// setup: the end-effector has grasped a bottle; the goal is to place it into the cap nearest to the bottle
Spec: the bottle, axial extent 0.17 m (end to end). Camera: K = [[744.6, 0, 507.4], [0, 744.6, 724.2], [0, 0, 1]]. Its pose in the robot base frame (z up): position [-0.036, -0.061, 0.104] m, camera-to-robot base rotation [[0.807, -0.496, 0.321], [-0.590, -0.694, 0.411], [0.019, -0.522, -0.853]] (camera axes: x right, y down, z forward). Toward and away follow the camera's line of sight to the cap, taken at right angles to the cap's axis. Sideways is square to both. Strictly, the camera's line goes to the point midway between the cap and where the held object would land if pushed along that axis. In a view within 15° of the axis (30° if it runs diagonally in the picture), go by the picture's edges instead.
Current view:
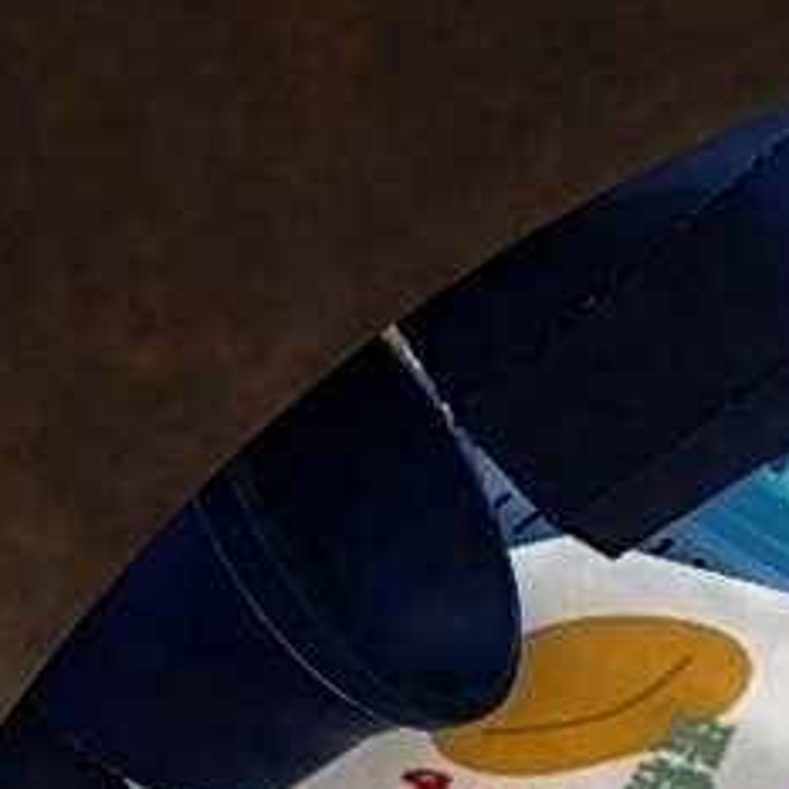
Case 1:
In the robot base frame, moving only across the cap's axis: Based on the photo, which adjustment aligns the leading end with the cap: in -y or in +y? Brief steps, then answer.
Move down in the image ≈ 6.2 mm, along [0.10, -0.69, -0.71]
Move away from the camera ≈ 0.4 mm, along [0.71, 0.56, -0.43]
y: 6.2 × -0.69 + 0.4 × 0.56 = -4.1 mm
So: -y
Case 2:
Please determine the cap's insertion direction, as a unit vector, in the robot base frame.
[-0.70, 0.46, -0.55]
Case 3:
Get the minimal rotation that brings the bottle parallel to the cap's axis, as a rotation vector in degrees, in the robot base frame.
[6, 4, -4]
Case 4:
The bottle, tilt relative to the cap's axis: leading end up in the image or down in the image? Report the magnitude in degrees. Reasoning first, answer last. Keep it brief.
Leading end at (498, 353)
20 mm back along its center line: (703, 176)
If it were straight, that would be at (720, 214)
The difference has a component of 42.1 px up in the image
At about 14.89 px/mm, that's 42.1 / 14.89 = 2.8 mm
Its rear end leans asin(2.8 / 20) = 8° that way, so its leading end points down in the image
So: 8° down
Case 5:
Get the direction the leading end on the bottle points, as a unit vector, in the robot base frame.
[-0.69, 0.35, -0.63]
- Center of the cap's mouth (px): (399, 494)
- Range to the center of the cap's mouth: 7.8 cm
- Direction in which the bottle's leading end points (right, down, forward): [-0.78, 0.43, 0.46]
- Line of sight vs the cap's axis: 64°
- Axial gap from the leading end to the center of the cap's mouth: 15.4 mm
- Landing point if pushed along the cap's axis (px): (364, 437)
